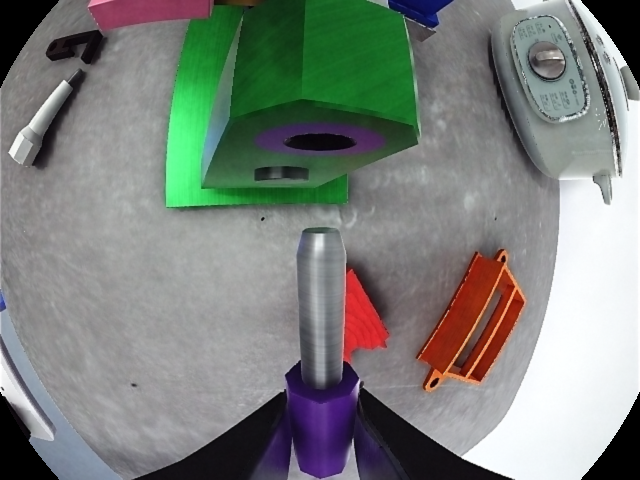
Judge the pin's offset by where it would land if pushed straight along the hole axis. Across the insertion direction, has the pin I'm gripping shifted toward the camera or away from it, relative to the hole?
It has shifted away from the camera.
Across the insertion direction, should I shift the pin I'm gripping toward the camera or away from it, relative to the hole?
I should shift it toward the camera.
